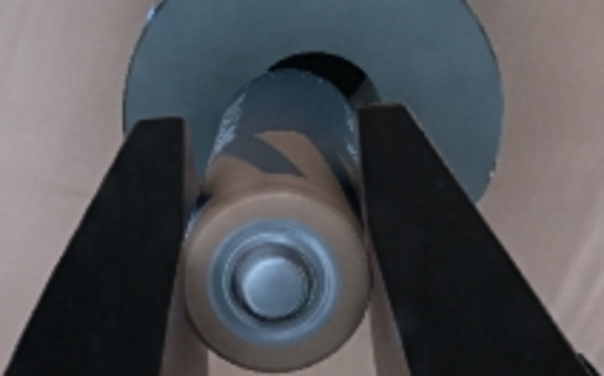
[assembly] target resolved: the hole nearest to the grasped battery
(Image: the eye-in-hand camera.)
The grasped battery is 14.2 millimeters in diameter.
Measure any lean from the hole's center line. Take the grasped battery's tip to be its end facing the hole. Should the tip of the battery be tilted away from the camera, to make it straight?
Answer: No
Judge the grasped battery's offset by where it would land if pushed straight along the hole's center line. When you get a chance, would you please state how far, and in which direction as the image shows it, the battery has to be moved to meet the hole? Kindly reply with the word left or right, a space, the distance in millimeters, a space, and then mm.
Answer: right 3 mm
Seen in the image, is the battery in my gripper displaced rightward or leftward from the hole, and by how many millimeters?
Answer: Leftward, 3 mm
